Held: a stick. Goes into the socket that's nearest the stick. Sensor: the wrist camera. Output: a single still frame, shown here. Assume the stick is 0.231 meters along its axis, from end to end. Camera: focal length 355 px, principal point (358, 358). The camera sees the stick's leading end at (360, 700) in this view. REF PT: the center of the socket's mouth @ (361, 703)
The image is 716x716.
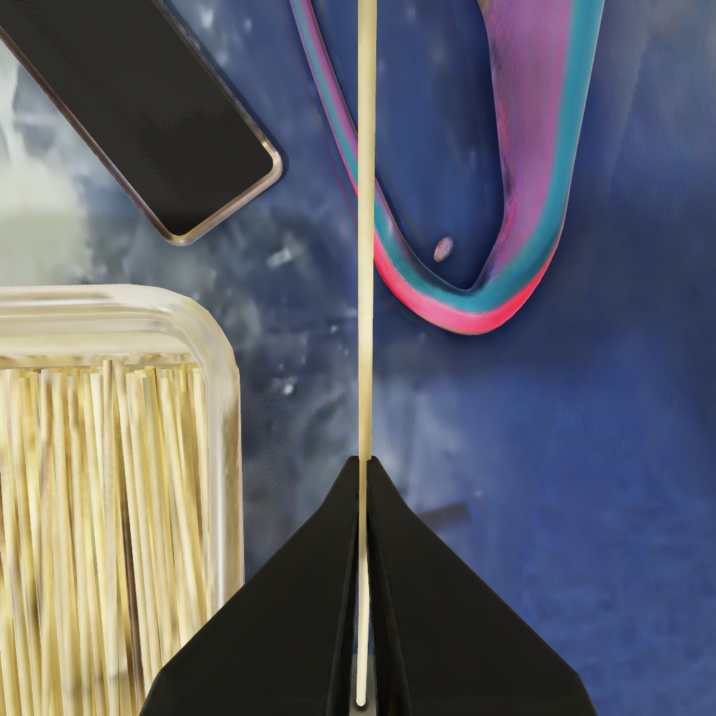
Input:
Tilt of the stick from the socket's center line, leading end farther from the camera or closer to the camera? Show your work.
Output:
If it were straight, the stick would be seen about 31° from end-on
It's seen about 26° from end-on
Its back end leans 31 - 26 = 5° closer to the camera, so its leading end points farther from the camera
=> Farther

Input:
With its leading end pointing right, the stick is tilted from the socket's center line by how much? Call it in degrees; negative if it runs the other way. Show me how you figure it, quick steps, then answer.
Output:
Leading end at (360, 700)
50 mm back along its center line: (361, 615)
If it were straight, that would be at (361, 605)
The difference has a component of 0.4 px right
At about 2.71 px/mm, that's 0.4 / 2.71 = 0.1 mm
Its back end leans asin(0.1 / 50) = 0° that way
=> 0
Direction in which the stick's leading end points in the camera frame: [0.00, 0.94, 0.34]
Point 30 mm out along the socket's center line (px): (361, 649)
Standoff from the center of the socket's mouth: 2.6 mm
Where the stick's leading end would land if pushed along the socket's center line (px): (360, 704)
